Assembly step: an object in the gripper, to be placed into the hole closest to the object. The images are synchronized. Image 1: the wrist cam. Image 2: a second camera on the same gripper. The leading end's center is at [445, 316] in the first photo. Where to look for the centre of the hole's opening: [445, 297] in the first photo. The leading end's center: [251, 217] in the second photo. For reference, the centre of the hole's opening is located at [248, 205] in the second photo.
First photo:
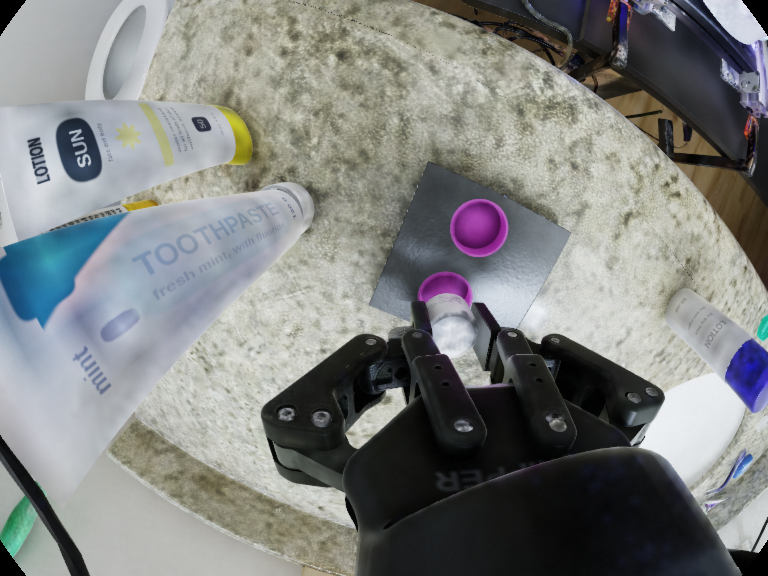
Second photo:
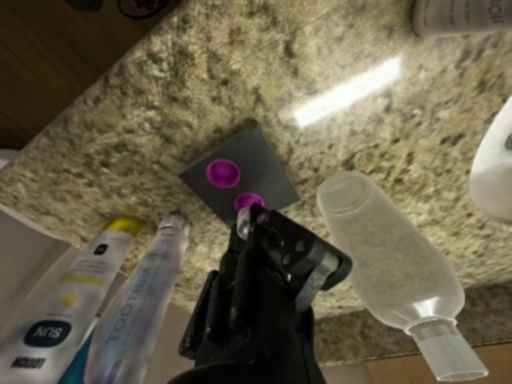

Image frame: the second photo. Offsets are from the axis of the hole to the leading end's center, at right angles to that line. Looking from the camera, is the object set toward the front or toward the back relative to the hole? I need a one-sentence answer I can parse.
It is set toward the back.
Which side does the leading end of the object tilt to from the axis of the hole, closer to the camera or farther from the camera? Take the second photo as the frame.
Farther
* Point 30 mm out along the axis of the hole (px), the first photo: [448, 321]
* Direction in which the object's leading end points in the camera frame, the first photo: [0.02, -0.37, 0.93]
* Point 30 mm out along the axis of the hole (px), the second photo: [247, 224]
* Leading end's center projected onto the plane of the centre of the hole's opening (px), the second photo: [251, 207]
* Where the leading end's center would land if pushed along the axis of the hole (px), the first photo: [444, 304]
